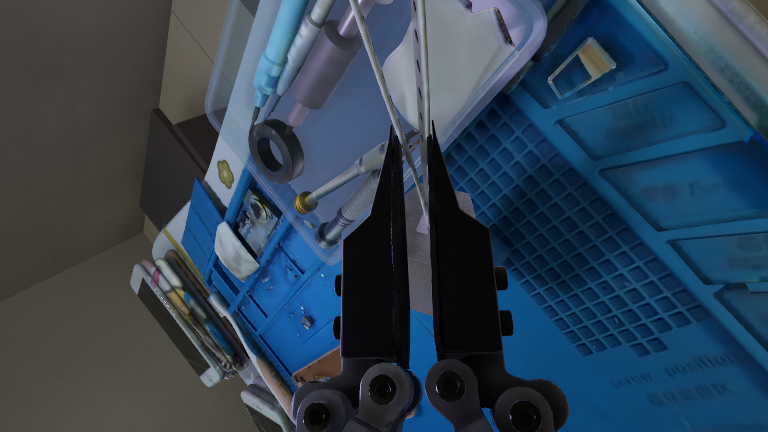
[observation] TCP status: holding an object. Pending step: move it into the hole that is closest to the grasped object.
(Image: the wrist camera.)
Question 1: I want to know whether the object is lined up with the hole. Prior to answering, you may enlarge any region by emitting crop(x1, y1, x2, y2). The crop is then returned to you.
crop(390, 150, 490, 250)
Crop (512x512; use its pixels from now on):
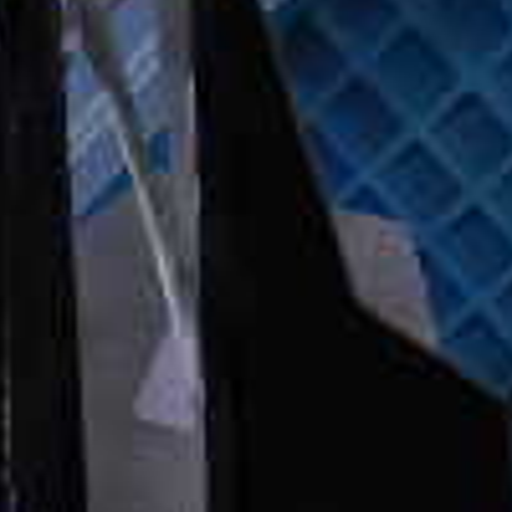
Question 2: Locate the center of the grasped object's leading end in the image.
(201, 346)
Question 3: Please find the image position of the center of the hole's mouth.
(206, 366)
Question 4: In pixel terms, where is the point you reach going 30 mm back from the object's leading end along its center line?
(151, 85)
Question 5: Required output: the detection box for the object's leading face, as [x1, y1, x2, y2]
[168, 297, 235, 397]
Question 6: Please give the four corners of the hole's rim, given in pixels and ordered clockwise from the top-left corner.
(183, 292), (282, 317), (230, 443), (129, 415)
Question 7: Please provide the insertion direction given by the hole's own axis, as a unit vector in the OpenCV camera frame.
[0.14, 0.57, 0.81]
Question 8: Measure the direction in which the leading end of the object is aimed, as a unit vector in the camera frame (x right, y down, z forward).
[0.18, 0.51, 0.84]
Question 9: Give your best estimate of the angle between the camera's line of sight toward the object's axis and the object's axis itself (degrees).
31 degrees
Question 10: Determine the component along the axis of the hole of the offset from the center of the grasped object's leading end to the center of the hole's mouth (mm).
2.2 mm
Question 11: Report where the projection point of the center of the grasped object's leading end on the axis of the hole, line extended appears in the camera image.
(204, 348)
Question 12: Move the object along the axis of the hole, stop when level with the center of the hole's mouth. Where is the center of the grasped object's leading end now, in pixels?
(203, 363)
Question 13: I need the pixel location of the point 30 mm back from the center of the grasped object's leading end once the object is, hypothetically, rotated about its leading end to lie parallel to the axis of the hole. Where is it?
(172, 57)
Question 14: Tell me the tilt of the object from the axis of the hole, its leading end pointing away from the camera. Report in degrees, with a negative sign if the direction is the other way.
4
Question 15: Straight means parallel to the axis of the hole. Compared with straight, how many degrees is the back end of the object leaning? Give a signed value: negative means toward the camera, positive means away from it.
-4°
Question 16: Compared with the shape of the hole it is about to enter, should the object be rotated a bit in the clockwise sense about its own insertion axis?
Yes
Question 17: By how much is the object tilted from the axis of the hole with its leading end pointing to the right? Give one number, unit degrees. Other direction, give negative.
3
